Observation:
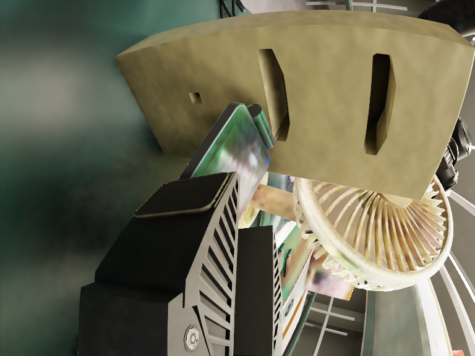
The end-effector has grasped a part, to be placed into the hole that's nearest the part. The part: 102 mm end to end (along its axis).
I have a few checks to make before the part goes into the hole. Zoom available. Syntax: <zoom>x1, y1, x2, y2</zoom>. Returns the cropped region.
<zoom>160, 10, 360, 210</zoom>
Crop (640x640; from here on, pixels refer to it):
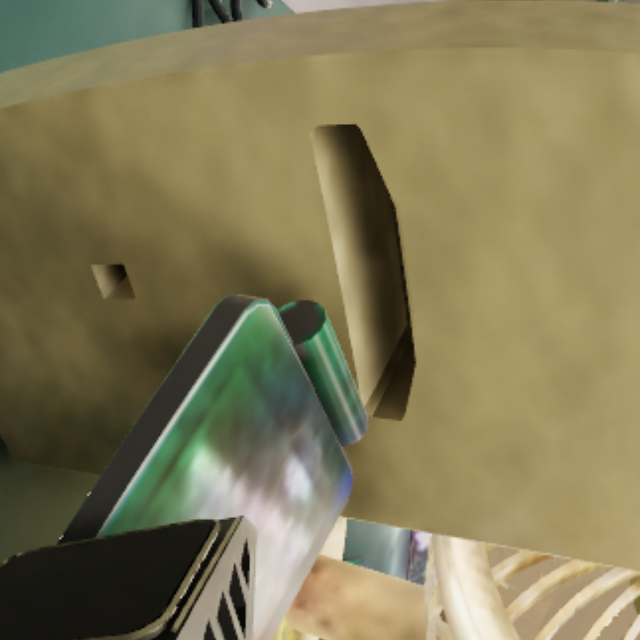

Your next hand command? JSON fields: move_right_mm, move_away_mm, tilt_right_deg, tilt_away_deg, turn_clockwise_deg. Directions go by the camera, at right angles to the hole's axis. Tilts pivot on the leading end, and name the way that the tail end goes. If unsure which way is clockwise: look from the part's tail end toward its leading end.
{"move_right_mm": -0.5, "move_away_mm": -12.7, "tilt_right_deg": 0, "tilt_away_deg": -18, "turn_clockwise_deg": 0}
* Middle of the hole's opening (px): [373, 287]
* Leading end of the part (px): [334, 356]
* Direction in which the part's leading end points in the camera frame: [0.49, -0.84, 0.25]
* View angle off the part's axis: 61°
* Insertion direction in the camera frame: [0.42, -0.73, 0.54]
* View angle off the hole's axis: 36°
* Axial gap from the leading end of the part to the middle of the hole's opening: 3.8 mm
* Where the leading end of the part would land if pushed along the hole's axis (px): [342, 343]
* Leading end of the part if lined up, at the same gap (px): [365, 300]
